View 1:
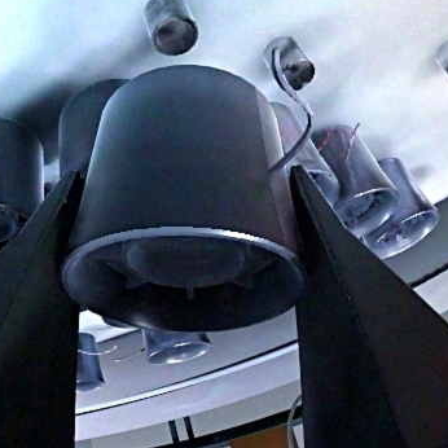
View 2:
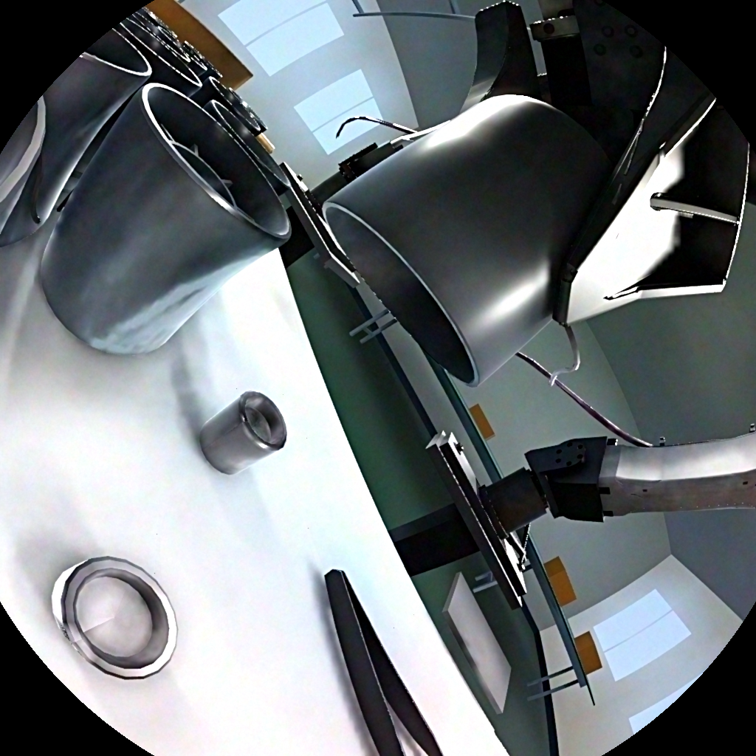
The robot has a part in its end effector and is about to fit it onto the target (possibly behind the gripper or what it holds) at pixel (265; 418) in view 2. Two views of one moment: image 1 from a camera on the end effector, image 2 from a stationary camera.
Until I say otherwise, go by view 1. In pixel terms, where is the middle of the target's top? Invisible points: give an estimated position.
(175, 37)
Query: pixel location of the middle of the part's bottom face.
(188, 135)
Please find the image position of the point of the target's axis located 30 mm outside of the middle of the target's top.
(194, 88)
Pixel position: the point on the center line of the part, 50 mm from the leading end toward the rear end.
(184, 294)
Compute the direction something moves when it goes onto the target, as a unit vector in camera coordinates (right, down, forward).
[-0.23, -0.72, 0.65]
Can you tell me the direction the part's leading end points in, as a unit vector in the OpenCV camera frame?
[0.01, -0.74, 0.67]
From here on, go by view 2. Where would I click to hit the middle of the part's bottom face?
(396, 298)
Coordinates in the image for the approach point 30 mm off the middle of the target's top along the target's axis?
(358, 359)
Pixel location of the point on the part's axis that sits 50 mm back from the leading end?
(535, 192)
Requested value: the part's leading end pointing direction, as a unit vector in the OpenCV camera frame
[-0.76, 0.64, 0.05]
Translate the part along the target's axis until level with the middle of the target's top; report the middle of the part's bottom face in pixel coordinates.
(252, 395)
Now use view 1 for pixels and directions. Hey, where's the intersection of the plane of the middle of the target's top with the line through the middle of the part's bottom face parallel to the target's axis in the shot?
(161, 50)
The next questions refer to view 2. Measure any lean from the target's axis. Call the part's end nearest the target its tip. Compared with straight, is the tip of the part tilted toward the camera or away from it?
The tip is tilted 12° toward the camera.
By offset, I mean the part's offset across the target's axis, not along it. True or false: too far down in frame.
False
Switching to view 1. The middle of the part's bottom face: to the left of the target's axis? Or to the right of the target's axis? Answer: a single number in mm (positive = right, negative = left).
-6.2
